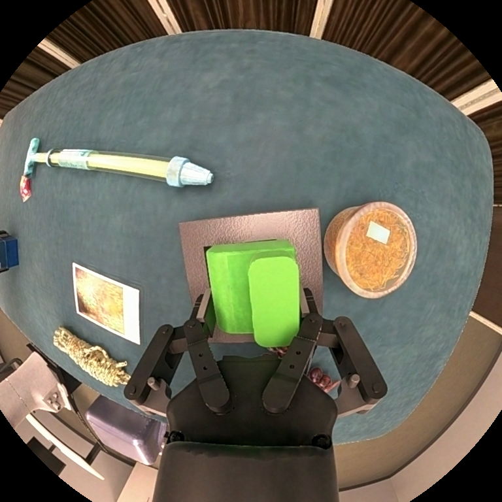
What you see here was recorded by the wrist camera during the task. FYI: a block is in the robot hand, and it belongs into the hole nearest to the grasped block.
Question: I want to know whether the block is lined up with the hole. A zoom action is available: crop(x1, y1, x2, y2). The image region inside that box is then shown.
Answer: crop(190, 180, 350, 340)
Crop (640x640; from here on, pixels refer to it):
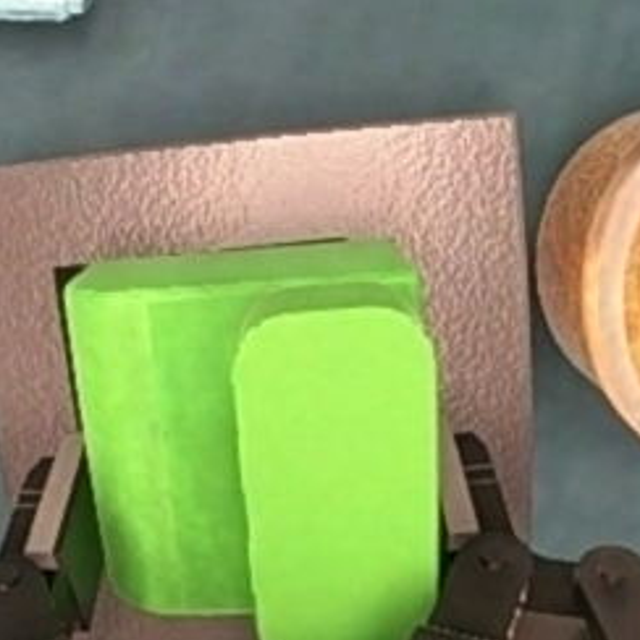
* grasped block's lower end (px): [255, 393]
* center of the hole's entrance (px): [213, 396]
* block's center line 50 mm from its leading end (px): [238, 495]
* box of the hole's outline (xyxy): [52, 236, 369, 533]
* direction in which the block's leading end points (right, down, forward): [0.06, -0.19, 0.98]
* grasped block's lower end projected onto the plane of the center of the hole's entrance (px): [256, 387]
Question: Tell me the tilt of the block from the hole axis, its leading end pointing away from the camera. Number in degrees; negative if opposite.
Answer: -2
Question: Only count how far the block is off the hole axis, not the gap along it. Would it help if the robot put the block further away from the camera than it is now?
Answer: Yes
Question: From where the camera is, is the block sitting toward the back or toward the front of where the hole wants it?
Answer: front
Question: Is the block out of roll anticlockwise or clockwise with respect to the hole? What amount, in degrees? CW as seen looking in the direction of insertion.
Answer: clockwise, 1 degree
